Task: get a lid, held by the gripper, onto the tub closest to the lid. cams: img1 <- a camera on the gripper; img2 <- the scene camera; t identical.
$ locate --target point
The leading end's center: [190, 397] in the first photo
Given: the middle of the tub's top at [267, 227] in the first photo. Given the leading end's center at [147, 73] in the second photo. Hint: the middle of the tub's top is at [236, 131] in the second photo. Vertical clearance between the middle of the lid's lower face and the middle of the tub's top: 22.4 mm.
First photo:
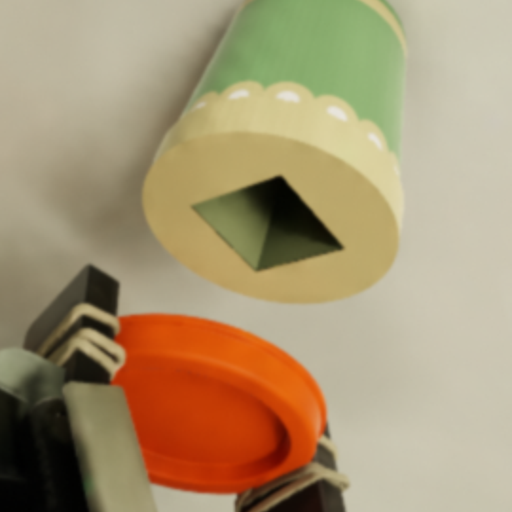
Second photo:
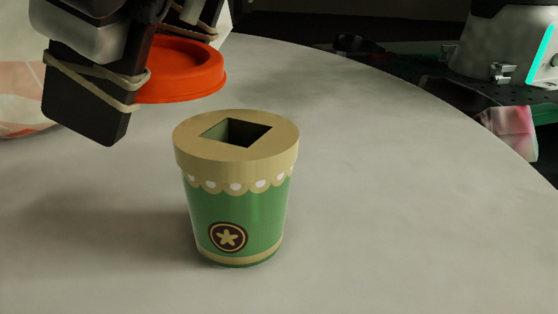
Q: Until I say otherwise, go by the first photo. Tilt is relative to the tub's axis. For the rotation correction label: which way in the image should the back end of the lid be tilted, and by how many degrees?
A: Left, 4°
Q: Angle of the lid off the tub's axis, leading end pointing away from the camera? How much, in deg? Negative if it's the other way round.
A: 5
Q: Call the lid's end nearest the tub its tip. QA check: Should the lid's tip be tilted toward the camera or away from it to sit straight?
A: The tip should be tilted 5° toward the camera.
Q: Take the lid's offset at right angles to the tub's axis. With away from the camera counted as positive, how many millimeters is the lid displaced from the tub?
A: 28.4 mm
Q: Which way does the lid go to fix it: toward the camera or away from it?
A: Toward the camera, 28.4 mm.
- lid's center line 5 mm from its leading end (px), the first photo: [185, 420]
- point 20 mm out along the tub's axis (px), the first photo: [241, 318]
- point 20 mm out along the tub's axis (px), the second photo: [235, 78]
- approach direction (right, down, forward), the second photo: [-0.03, 0.88, 0.47]
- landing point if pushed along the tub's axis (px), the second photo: [155, 135]
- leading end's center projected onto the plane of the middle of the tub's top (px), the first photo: [219, 303]
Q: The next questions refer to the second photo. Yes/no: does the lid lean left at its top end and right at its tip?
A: no
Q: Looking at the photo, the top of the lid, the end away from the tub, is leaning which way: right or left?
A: right
